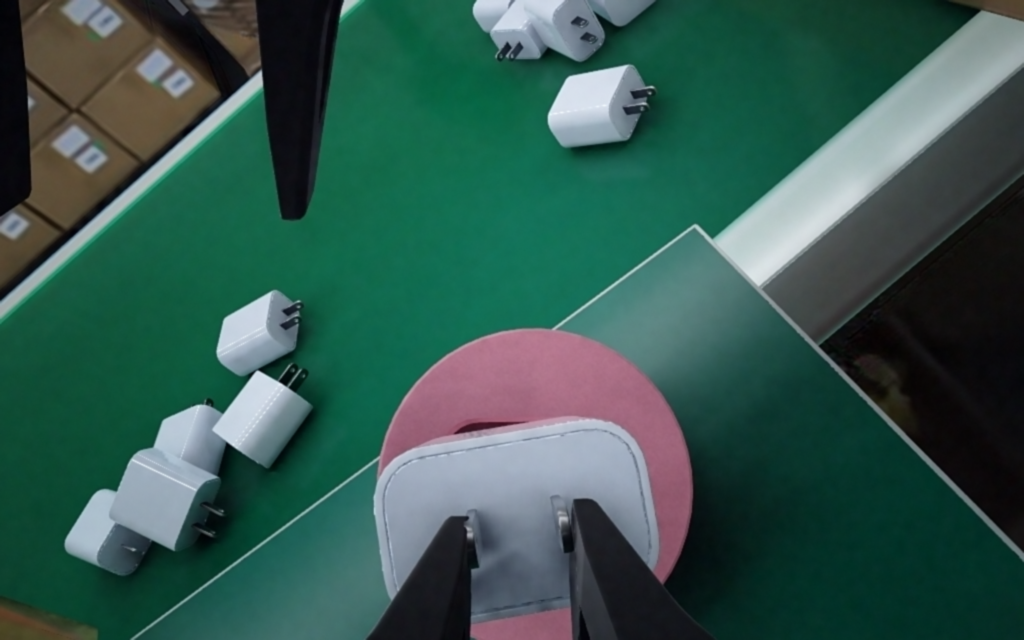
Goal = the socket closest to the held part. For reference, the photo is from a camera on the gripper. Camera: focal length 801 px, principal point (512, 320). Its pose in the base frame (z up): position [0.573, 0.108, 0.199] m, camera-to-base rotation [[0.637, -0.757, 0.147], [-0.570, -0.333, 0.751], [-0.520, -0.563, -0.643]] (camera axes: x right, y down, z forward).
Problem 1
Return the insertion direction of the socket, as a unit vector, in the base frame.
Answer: [0.00, 0.68, -0.74]

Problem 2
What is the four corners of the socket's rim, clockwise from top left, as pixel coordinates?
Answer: (438, 418), (628, 415), (634, 551), (438, 554)

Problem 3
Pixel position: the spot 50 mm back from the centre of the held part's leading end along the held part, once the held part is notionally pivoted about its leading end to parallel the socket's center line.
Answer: (516, 501)

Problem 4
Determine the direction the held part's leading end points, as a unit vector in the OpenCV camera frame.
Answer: [-0.01, 0.11, 0.99]

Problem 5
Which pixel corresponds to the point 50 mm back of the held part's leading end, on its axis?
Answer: (517, 530)

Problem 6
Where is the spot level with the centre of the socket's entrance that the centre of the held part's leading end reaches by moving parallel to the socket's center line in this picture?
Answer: (513, 489)

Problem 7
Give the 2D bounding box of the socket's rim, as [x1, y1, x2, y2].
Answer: [438, 415, 634, 554]

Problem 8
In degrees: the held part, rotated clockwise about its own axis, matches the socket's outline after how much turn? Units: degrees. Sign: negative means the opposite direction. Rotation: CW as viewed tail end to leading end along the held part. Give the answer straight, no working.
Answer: 9

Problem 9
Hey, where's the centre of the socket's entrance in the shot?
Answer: (535, 483)

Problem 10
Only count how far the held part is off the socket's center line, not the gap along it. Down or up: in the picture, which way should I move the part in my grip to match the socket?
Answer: up

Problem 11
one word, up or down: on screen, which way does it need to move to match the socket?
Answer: up

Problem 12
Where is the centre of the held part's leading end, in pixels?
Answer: (513, 492)

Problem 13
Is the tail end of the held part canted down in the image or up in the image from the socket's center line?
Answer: down

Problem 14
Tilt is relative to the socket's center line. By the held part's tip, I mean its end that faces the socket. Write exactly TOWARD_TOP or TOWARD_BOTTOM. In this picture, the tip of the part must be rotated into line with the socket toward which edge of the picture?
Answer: TOWARD_BOTTOM

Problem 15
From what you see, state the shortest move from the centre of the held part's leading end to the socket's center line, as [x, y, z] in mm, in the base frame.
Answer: [4.5, -2.4, -2.2]

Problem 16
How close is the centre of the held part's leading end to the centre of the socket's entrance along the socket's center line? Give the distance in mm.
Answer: Unclear when looking along the axis: probably 26 to 47 mm. A look from the side would help.

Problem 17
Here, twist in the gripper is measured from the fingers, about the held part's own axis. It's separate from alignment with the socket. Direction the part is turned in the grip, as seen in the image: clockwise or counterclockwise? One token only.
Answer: counterclockwise

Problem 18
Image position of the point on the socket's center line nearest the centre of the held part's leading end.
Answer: (540, 486)
